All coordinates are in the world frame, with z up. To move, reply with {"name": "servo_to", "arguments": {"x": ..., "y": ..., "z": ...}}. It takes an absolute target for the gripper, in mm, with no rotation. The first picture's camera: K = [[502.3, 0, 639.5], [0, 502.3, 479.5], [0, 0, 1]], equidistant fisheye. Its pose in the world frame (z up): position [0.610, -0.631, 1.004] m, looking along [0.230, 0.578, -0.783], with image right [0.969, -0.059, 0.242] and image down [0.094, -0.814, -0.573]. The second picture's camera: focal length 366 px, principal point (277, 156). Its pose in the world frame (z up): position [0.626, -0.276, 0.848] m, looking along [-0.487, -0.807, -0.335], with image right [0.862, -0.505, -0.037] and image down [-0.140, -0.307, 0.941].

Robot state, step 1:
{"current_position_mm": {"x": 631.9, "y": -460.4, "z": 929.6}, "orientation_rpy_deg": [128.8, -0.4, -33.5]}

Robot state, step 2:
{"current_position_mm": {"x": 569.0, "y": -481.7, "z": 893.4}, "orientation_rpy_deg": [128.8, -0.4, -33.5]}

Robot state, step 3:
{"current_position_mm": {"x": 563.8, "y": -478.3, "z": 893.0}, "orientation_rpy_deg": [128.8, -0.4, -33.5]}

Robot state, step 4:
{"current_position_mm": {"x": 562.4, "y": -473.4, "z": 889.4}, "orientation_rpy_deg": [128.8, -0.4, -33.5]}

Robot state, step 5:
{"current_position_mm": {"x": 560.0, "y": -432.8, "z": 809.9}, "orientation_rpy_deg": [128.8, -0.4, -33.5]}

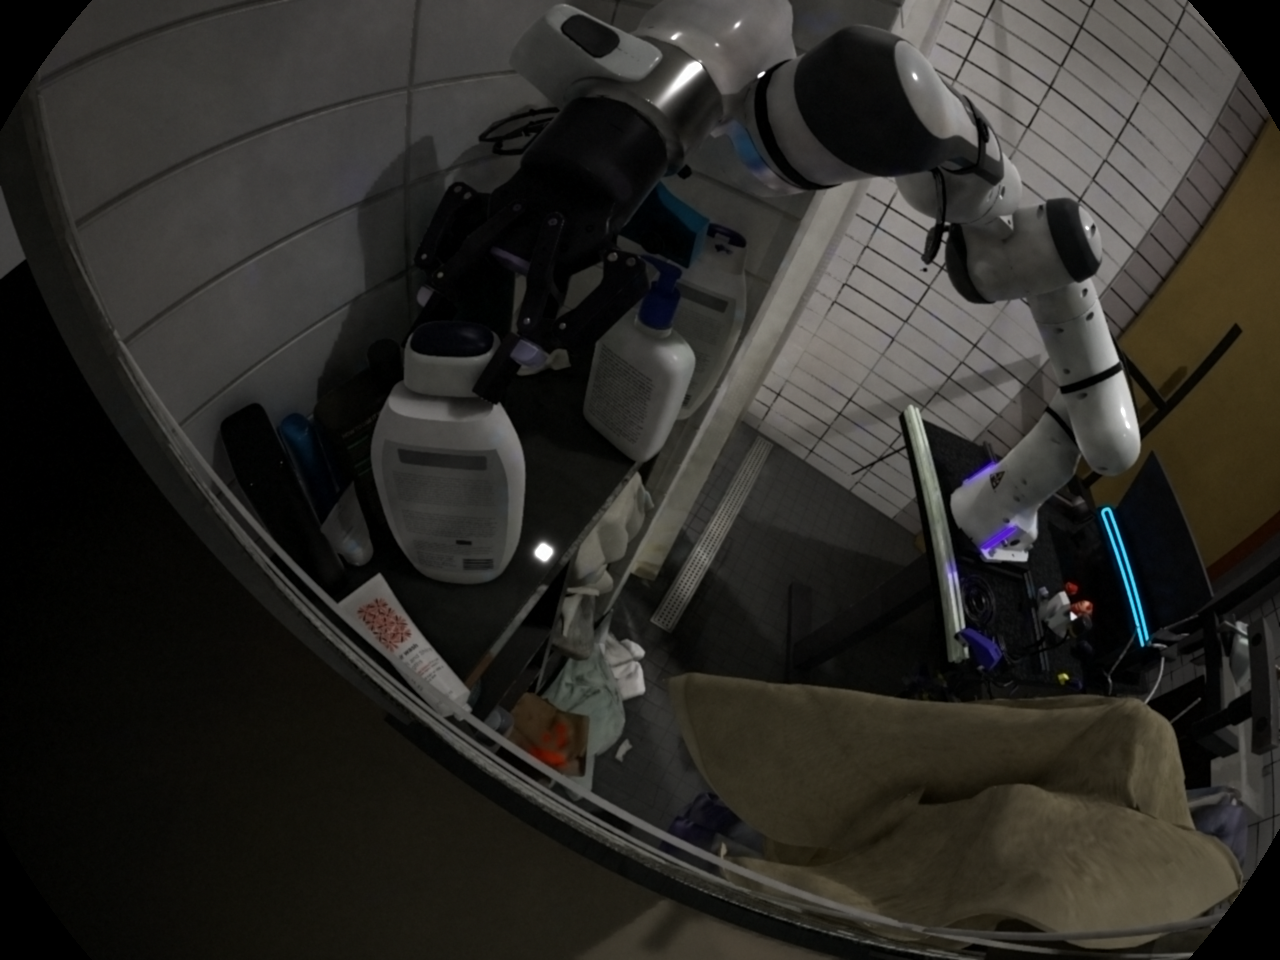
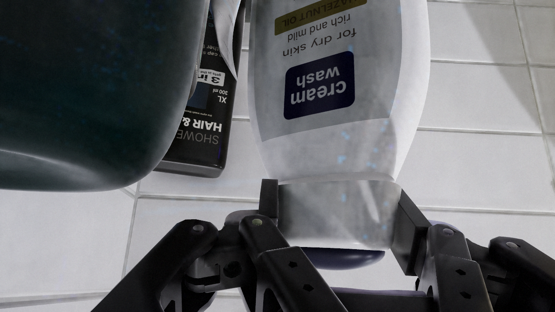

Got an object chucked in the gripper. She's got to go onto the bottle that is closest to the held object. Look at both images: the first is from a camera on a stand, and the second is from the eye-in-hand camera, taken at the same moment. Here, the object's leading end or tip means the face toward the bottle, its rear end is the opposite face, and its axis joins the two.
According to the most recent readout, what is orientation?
[128.8, -0.4, -33.5]
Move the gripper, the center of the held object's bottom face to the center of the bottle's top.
{"name": "servo_to", "arguments": {"x": 554.2, "y": -446.4, "z": 804.0}}
